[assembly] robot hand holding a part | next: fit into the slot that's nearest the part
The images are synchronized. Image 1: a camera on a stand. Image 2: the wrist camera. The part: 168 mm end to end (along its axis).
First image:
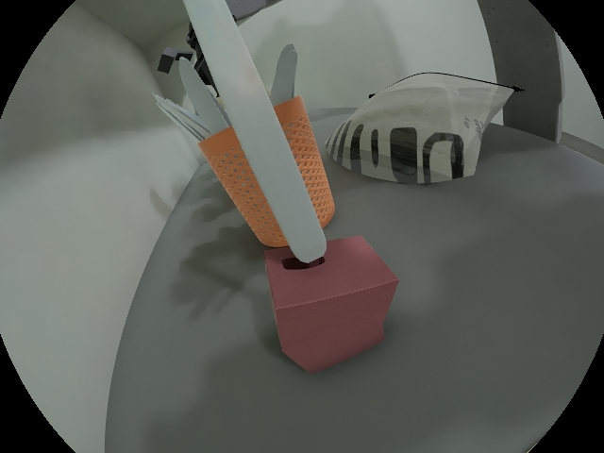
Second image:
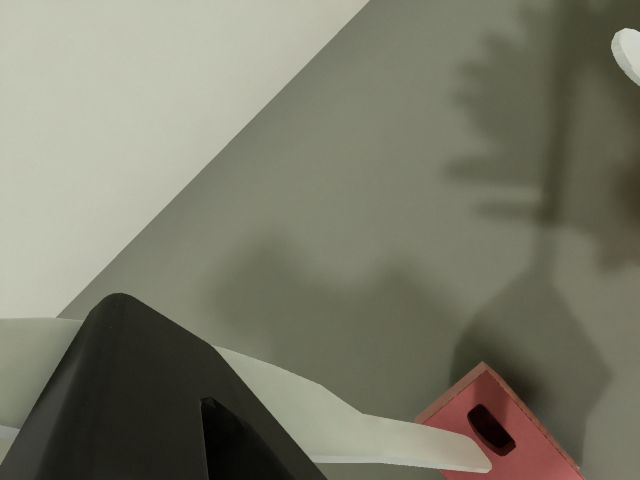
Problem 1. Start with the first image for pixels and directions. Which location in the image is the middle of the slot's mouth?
(304, 262)
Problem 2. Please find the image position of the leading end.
(314, 257)
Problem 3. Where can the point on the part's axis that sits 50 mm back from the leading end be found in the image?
(250, 110)
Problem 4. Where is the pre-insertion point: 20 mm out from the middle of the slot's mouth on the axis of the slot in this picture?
(303, 214)
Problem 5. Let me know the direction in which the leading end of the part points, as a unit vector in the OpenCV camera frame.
[0.33, 0.77, 0.55]
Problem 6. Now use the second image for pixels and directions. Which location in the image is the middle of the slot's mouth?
(489, 431)
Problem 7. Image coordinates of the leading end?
(480, 454)
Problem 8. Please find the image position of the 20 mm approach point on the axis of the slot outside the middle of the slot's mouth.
(493, 447)
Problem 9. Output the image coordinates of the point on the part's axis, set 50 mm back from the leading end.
(432, 446)
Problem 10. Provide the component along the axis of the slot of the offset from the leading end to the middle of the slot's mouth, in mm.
6.2 mm
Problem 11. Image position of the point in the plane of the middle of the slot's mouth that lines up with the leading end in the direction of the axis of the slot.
(479, 449)
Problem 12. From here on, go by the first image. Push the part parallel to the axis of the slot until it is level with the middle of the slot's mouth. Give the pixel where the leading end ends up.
(314, 271)
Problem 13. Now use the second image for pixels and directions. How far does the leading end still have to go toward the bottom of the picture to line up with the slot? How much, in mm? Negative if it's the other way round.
-5.4
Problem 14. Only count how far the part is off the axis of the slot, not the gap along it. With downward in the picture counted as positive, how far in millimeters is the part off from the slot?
+5.4 mm
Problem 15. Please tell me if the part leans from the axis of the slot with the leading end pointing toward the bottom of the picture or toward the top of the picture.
down
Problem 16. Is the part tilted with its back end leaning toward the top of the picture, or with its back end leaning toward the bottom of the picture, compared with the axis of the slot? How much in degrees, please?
up, 14°
